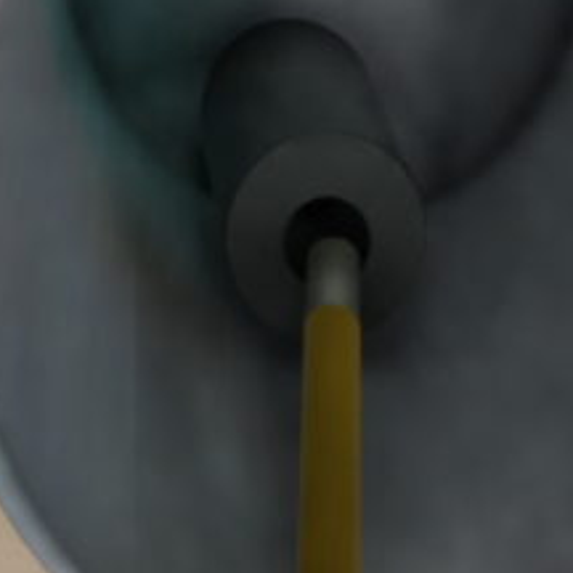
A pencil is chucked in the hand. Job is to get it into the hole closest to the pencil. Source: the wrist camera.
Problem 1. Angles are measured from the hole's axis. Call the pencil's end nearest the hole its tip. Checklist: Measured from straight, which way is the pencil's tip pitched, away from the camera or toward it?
The tip is pitched 9° toward the camera.
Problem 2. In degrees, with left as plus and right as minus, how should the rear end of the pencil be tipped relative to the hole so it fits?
-12°
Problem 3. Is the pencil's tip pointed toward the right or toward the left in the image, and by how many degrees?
Toward the right, 12°
